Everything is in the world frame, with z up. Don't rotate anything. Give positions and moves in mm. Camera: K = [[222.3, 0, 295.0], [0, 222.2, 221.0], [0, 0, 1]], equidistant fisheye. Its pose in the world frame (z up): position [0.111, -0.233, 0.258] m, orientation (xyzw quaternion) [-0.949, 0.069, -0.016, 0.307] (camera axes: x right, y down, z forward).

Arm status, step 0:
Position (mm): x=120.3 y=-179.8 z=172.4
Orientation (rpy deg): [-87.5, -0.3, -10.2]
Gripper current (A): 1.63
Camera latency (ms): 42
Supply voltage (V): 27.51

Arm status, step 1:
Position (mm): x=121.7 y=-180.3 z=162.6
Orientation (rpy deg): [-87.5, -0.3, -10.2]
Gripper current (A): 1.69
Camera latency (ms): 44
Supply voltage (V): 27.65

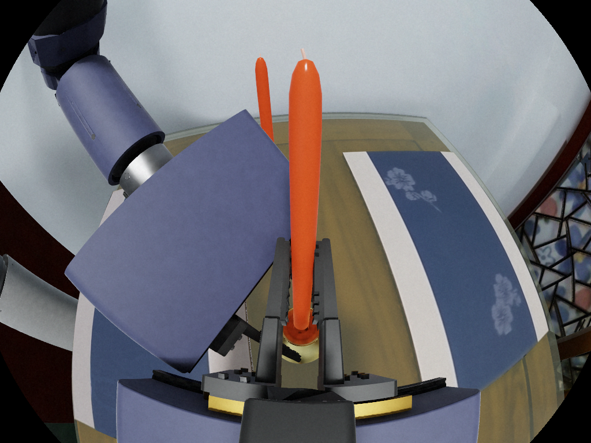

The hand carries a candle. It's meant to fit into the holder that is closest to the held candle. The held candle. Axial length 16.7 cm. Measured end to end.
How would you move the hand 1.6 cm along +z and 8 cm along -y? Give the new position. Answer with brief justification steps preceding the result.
Now at x=121.7 y=-180.3 z=162.6
Move by x=0.0 y=-80.0 z=16.0
x: 121.7 + 0.0 = 121.7
y: -180.3 - 80.0 = -260.3
z: 162.6 + 16.0 = 178.6
Answer: x=121.7 y=-260.3 z=178.6

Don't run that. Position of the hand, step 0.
x=120.3 y=-179.8 z=172.4

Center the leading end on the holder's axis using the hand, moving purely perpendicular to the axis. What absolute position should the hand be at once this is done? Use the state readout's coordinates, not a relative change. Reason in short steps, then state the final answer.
Now at x=121.7 y=-180.3 z=162.6
Move by x=0.4 y=0.4 z=0.0
x: 121.7 + 0.4 = 122.1
y: -180.3 + 0.4 = -179.9
z: 162.6 + 0.0 = 162.6
Answer: x=122.1 y=-179.9 z=162.6
